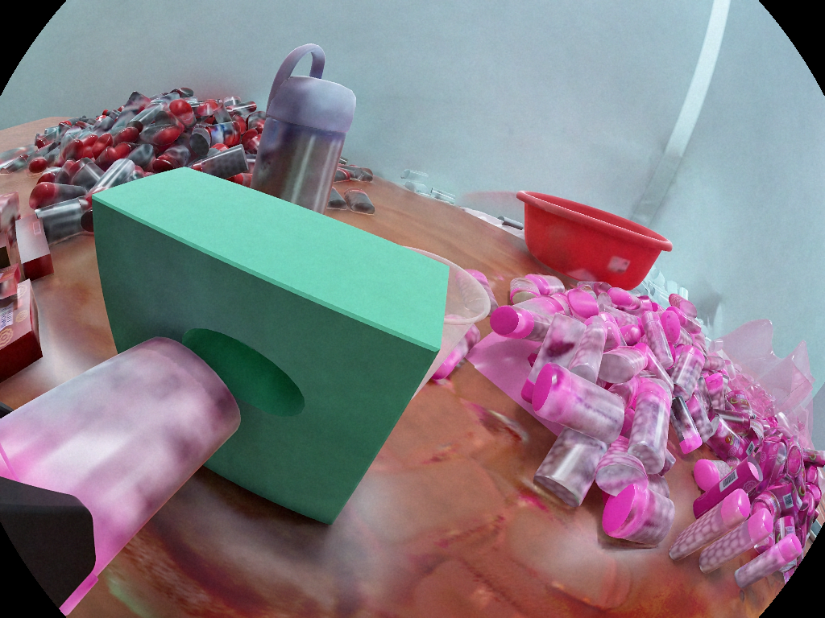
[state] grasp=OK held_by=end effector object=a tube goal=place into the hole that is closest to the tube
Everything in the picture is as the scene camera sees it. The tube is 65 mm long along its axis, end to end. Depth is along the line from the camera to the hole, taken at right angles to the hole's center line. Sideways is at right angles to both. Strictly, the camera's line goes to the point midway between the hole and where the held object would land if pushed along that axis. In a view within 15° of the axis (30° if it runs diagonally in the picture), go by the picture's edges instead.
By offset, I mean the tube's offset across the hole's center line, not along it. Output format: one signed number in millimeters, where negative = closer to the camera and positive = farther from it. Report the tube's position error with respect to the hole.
11.0
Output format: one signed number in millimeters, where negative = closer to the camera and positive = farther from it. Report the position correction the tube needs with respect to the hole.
-11.0
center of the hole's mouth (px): (237, 372)
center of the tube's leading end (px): (190, 379)
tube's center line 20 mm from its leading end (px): (132, 419)
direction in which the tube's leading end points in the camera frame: [0.17, -0.28, 0.94]
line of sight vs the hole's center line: 56°
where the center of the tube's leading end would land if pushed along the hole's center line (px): (201, 367)
